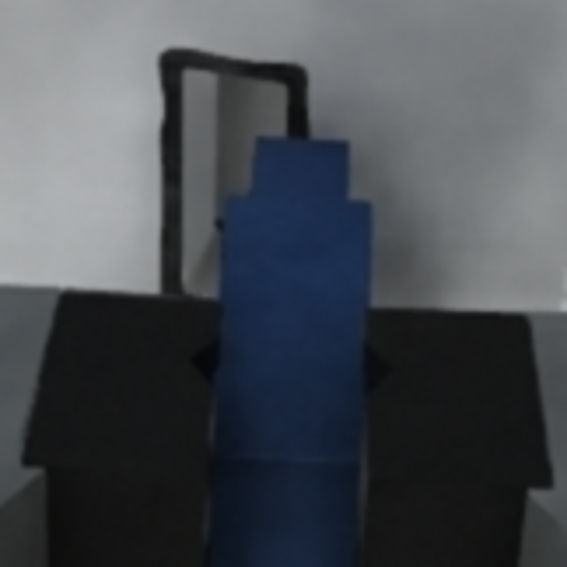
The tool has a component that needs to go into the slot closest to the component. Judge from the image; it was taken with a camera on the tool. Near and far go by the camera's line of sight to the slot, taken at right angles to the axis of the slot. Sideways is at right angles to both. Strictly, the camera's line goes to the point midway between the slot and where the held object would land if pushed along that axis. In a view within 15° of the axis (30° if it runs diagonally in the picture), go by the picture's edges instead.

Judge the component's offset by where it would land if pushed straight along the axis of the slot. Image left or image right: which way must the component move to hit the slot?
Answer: Image left

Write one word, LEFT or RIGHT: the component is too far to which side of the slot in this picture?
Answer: RIGHT

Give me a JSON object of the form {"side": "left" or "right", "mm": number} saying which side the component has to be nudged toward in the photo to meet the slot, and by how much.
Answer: {"side": "left", "mm": 6}

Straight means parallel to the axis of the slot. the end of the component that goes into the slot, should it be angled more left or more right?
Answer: right

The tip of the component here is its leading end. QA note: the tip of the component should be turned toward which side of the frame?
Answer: Right

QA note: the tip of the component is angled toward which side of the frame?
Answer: Left
